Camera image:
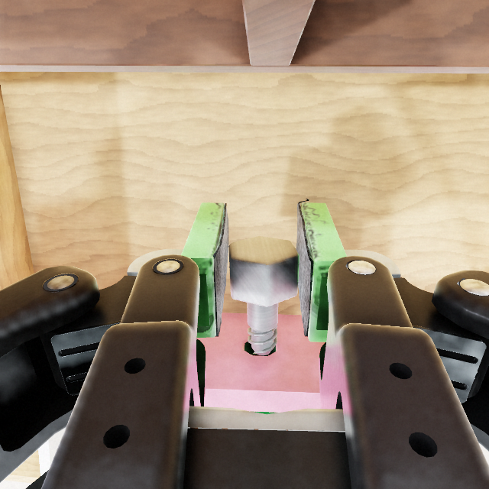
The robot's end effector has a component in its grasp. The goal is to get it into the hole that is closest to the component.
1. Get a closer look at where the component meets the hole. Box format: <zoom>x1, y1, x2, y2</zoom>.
<zoom>160, 200, 380, 420</zoom>
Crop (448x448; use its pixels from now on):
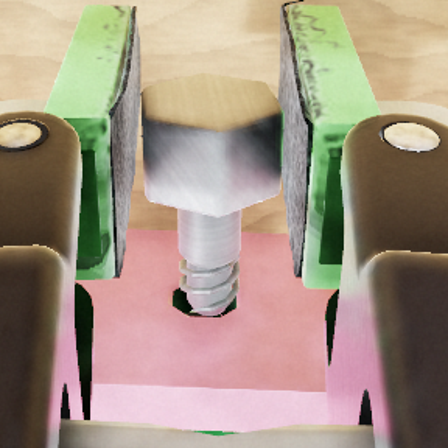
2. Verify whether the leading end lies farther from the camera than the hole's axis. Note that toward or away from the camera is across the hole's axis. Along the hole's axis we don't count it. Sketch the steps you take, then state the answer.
Leading end at (209, 307), hole at (204, 295)
Gap along the axis ≈ 4.3 mm
Pushed straight in, it lands at (208, 329)
Its miss has a component of 33.8 px closer to the camera
Scale that way ≈ 3.43 px/mm
Offset = 33.8 / 3.43 = 9.9 mm
Answer: No
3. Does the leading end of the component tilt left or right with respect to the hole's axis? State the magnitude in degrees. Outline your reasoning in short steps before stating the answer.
Leading end at (209, 307)
30 mm back along its center line: (209, 140)
If it were straight, that would be at (214, 135)
The difference has a component of 4.2 px left
At about 6.67 px/mm, that's 4.2 / 6.67 = 0.6 mm
Its back end leans asin(0.6 / 30) = 1° that way, so its leading end points right
Answer: 1° right
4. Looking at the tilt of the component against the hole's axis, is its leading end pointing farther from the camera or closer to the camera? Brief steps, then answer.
Leading end at (209, 307)
30 mm back along its center line: (209, 140)
If it were straight, that would be at (214, 135)
The difference has a component of 4.4 px closer to the camera
At about 2.44 px/mm, that's 4.4 / 2.44 = 1.8 mm
Its back end leans asin(1.8 / 30) = 3° that way, so its leading end points farther from the camera
Answer: Farther
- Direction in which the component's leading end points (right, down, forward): [0.01, 0.93, 0.36]
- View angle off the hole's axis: 57°
